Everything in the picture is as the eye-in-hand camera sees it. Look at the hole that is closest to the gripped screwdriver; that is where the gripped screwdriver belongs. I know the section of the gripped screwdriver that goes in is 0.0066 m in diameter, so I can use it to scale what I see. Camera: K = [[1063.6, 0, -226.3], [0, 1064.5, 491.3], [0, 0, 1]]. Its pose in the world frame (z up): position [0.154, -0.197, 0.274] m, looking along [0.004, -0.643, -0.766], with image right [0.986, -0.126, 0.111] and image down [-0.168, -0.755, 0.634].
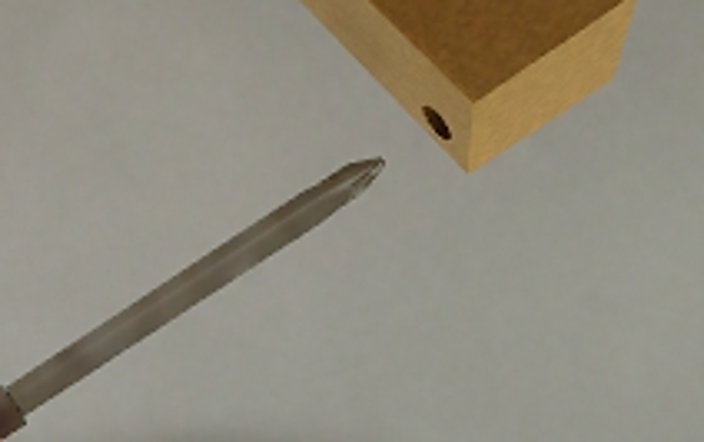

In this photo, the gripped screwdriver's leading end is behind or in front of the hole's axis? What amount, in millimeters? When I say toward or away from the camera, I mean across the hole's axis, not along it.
In front, 1 mm
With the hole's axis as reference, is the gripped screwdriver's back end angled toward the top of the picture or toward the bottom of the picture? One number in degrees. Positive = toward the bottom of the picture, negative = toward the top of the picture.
-1.0
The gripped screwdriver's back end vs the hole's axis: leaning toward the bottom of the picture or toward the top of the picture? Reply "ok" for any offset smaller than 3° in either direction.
ok
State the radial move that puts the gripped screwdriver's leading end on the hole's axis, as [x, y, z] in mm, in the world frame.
[0.1, -0.2, -0.5]
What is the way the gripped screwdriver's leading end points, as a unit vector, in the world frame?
[0.89, 0.44, -0.11]
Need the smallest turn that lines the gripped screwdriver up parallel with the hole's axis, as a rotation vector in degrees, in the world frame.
[3, -5, 6]
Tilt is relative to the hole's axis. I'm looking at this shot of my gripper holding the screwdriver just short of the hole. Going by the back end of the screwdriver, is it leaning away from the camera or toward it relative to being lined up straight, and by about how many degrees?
Toward the camera, 8.9°
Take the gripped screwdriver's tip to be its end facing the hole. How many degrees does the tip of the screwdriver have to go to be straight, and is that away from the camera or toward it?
8.9°, toward the camera
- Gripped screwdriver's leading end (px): (382, 160)
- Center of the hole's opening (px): (436, 122)
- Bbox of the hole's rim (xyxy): [422, 105, 451, 140]
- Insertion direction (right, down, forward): [0.76, -0.55, -0.34]
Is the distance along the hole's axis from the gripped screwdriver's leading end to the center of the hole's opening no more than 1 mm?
No
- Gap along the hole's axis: 10 mm
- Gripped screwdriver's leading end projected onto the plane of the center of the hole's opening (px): (438, 122)
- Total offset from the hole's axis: 1 mm
